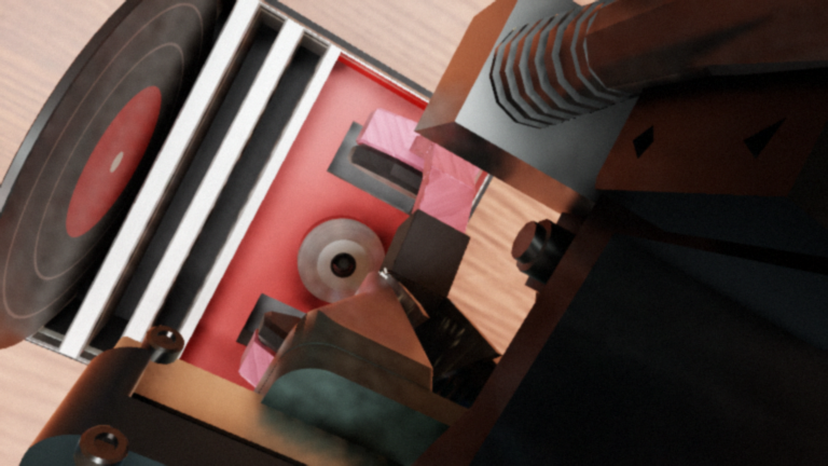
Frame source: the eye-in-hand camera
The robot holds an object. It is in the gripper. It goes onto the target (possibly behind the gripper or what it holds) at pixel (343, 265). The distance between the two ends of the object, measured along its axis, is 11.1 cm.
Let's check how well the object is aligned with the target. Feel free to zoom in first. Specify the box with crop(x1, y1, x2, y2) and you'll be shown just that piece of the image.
crop(190, 66, 590, 466)
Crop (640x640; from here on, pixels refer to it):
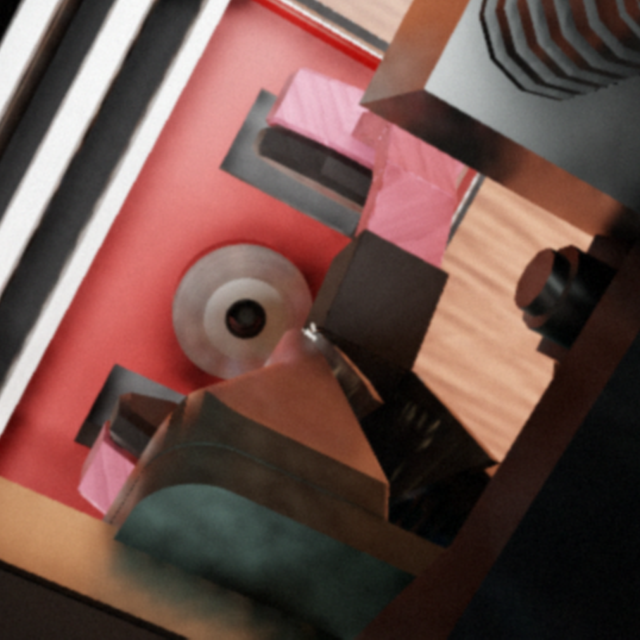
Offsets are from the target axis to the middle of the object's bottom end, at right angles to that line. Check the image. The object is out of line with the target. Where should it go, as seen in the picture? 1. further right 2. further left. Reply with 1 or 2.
2
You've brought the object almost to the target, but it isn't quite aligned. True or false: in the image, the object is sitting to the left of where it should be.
False
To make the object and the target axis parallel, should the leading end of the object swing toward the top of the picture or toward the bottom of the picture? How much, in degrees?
up, 4.4°
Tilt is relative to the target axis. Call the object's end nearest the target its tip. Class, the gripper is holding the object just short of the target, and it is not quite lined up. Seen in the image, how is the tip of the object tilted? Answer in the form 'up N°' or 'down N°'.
down 4.4°
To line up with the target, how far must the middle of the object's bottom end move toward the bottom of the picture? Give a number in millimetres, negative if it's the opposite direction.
6
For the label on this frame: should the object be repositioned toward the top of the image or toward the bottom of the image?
Bottom
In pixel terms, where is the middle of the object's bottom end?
(261, 303)
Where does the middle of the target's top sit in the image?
(245, 319)
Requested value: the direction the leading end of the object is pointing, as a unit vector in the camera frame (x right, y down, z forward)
[-0.20, -0.10, 0.97]
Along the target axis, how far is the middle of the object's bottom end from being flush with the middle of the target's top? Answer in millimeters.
Hard to tell from nearly end-on: probably 0 to 26 mm. A side view would settle it.
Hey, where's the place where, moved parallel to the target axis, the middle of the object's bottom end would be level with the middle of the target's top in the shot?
(257, 297)
